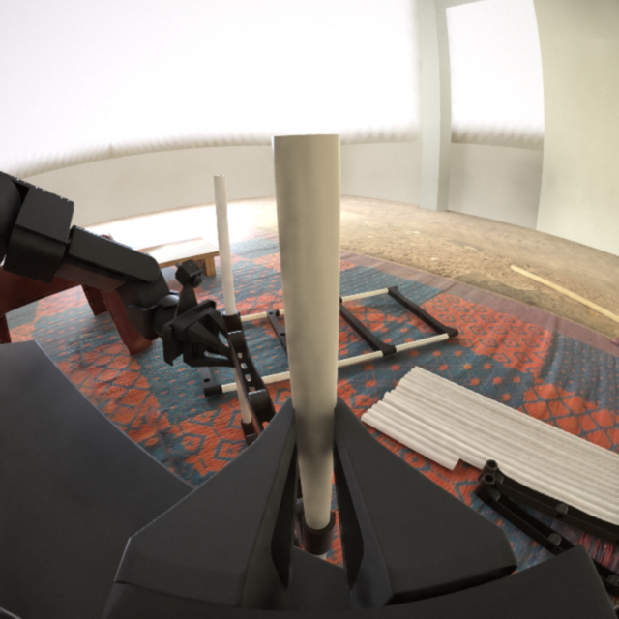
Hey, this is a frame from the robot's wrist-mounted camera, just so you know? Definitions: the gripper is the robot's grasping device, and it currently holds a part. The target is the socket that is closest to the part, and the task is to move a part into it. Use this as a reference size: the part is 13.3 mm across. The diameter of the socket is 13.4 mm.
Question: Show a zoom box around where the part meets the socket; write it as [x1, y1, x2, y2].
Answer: [260, 460, 360, 560]
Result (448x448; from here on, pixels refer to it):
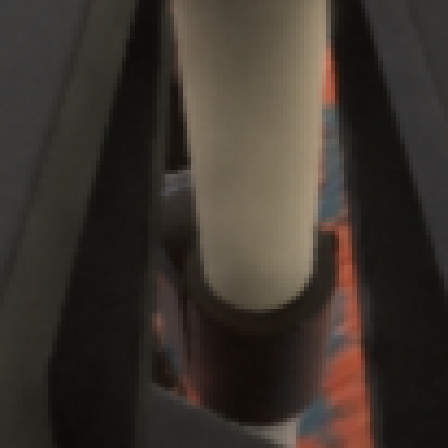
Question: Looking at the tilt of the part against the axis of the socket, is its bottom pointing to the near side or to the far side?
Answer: far side
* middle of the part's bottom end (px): [258, 262]
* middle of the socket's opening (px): [261, 269]
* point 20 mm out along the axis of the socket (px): [263, 194]
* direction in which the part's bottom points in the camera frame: [0.03, 0.85, 0.53]
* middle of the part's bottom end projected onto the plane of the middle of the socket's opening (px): [257, 268]
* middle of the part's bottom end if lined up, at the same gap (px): [261, 263]
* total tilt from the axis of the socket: 7°
